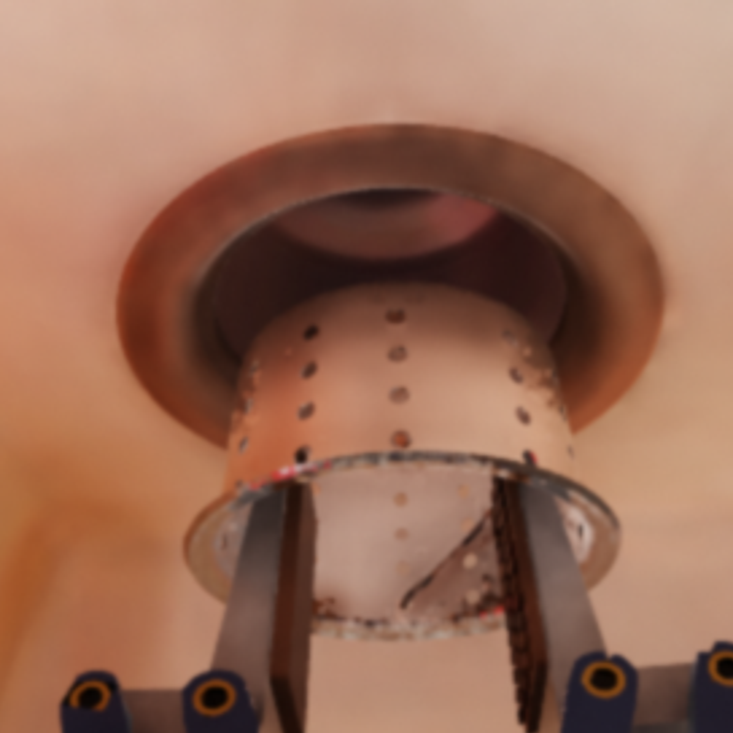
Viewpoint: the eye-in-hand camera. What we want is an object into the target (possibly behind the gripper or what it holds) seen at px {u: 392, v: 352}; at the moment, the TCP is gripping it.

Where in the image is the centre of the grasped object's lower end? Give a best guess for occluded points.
[397, 379]

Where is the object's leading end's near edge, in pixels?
[393, 274]

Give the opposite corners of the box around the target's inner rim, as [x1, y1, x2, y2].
[171, 189, 611, 465]

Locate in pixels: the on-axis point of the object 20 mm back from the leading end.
[400, 463]

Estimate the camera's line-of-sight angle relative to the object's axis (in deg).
53.9

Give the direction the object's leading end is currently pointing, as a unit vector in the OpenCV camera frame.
[0.01, -0.88, 0.47]

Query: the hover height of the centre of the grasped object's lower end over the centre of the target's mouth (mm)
5

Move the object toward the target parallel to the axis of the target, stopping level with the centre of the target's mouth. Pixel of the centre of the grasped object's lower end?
[396, 358]

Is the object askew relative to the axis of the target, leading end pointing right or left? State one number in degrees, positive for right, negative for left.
0.1

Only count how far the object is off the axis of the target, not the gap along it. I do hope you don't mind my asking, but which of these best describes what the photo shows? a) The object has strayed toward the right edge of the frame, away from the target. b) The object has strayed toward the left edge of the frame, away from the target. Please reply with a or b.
a

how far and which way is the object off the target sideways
1 mm right

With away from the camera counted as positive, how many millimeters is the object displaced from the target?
2 mm
